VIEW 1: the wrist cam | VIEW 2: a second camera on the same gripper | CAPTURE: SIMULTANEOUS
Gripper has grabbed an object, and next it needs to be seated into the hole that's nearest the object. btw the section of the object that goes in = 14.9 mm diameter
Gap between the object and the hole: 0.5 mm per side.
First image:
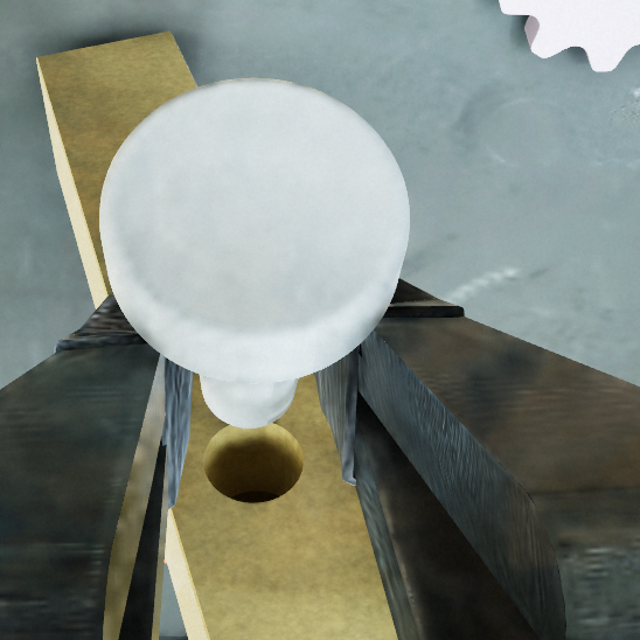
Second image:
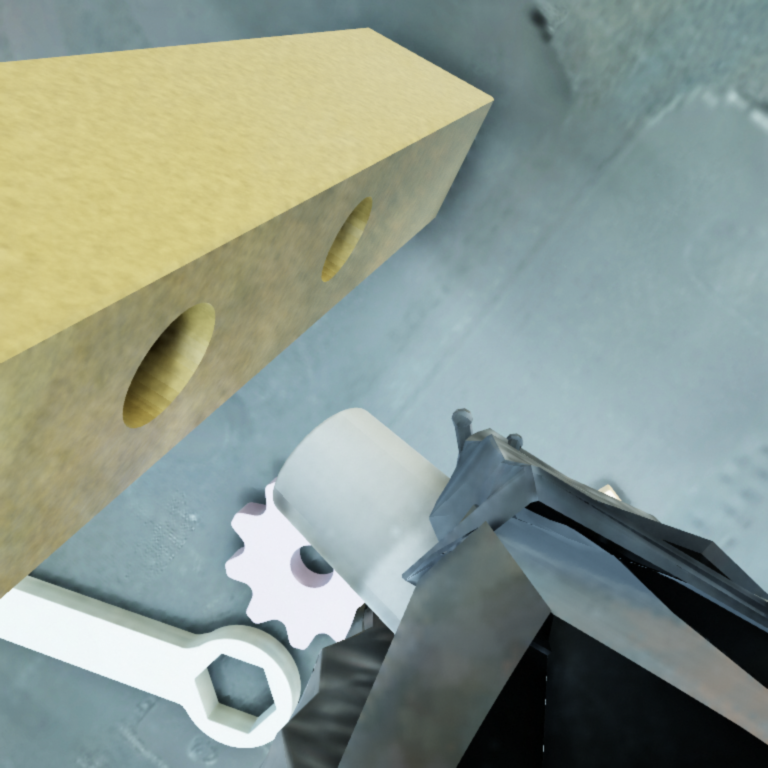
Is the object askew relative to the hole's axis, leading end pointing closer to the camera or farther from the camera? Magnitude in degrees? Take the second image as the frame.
Farther, 18°
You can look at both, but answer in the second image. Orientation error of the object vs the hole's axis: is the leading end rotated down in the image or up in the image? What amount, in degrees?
Up, 10°
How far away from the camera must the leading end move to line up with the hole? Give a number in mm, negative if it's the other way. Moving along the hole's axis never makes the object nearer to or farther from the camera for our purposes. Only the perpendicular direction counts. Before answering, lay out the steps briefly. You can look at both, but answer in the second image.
The second image: leading end at (321, 458), hole at (171, 365)
The first image: leading end at (248, 383), hole at (253, 460)
Let g be the gap along the axis, d the offset away from the second image's camera, and s the offset downward in the second image
s ≈ -0.1 mm
In the second image it looks 18.1 mm out along the axis: 0.94 g + 0.33 d = 18.1
In the first image it looks 11.0 mm out along the axis: 0.59 g + 0.73 d - 0.35 s = 11.0
Solving: g = 19.5 mm, d = -0.8 mm
=> +0.8
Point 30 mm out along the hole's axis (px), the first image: (247, 331)
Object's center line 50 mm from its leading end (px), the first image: (253, 225)
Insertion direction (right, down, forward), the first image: [0.06, 0.75, 0.66]
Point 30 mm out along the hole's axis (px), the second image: (407, 512)
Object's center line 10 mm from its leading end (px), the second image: (388, 520)
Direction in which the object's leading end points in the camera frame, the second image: [-0.71, -0.58, 0.40]
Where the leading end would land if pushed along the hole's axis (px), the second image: (170, 364)
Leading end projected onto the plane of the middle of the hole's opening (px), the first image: (251, 462)
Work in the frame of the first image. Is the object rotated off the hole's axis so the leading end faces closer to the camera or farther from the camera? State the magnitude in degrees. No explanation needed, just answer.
Farther, 21°
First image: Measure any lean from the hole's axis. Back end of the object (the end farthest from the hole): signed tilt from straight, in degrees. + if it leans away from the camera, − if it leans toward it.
-21°
